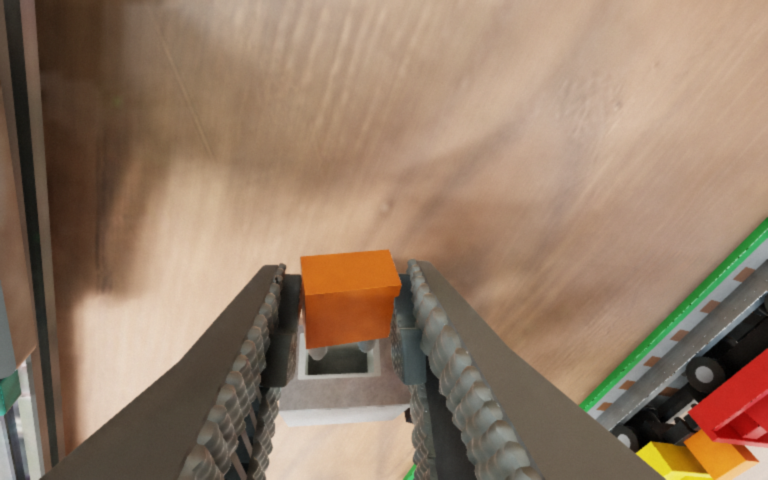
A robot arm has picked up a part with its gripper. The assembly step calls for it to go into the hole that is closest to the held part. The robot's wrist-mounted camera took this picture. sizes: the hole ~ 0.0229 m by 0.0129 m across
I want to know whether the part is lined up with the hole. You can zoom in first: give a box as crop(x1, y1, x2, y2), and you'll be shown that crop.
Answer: crop(210, 240, 410, 440)
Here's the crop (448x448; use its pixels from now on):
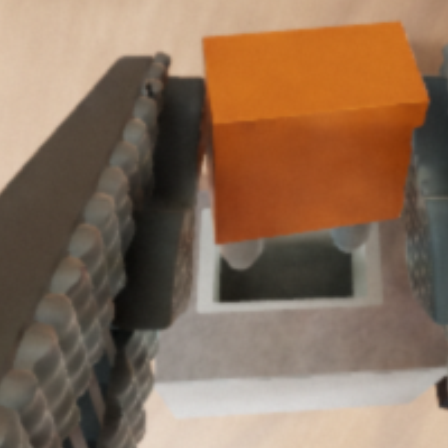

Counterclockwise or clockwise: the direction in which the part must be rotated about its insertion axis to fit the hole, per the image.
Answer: clockwise

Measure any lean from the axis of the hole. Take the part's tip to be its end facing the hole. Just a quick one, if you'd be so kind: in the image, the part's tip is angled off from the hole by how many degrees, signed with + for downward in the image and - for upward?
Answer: +14.6°

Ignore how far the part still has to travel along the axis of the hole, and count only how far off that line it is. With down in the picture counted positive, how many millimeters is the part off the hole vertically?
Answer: 3.7 mm

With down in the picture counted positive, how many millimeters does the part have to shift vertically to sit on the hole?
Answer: -3.7 mm
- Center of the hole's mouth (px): (291, 256)
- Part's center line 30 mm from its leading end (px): (310, 104)
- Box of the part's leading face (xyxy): [224, 227, 363, 272]
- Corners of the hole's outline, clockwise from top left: (216, 216), (363, 212), (367, 296), (212, 303)
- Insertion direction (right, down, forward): [-0.14, 0.53, 0.83]
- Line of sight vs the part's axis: 30.2 deg
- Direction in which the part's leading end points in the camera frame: [-0.13, 0.73, 0.67]
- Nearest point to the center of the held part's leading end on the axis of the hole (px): (295, 221)
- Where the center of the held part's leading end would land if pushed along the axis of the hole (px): (290, 281)
